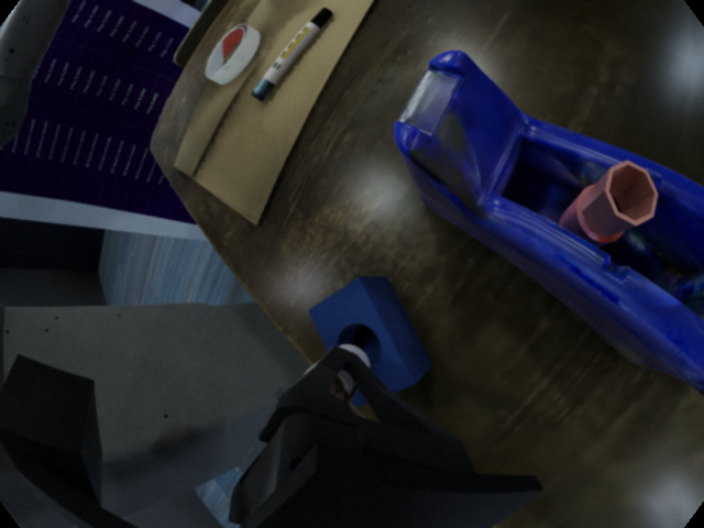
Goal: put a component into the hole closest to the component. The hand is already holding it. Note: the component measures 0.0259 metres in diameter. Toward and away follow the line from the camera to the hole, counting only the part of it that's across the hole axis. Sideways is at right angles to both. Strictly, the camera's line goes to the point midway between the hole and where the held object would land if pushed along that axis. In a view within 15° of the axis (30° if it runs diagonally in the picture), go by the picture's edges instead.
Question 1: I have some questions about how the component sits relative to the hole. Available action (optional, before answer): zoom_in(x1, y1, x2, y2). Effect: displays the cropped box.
zoom_in(280, 280, 400, 400)
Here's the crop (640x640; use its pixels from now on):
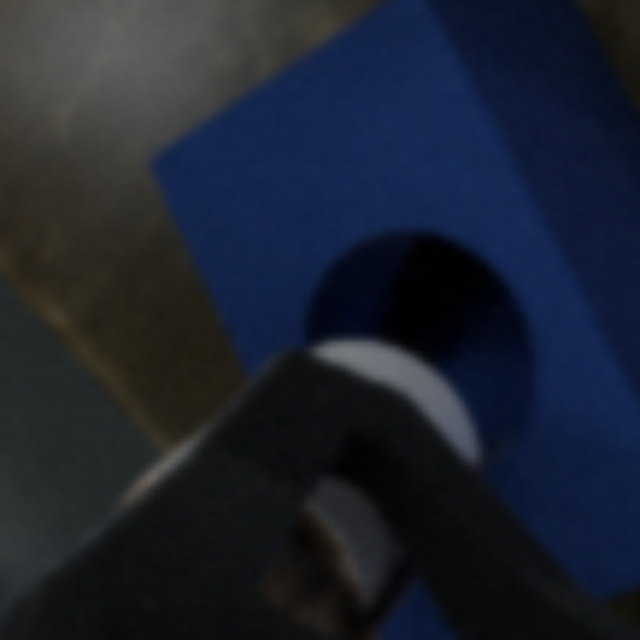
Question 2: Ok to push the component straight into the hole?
Not yet. Swing the component's back end 10° up in the image and 5° farther from the camera, pivoting on its leading end. Move the component 6.9 mm up in the image and 4.6 mm closer to the camera. Then slide it straight in.
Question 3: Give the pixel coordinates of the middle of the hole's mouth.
[415, 359]
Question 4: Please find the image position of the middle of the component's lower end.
[368, 448]
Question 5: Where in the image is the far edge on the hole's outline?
[318, 406]
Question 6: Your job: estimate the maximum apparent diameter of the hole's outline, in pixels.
260
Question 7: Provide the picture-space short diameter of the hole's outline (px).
224
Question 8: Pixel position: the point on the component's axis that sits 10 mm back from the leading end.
[335, 483]
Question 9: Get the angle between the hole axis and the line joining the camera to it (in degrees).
31
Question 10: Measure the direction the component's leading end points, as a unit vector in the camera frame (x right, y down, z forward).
[0.34, -0.06, 0.94]
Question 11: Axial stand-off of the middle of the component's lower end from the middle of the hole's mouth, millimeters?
9.7 mm
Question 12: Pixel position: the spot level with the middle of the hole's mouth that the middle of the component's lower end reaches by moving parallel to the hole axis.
[411, 427]
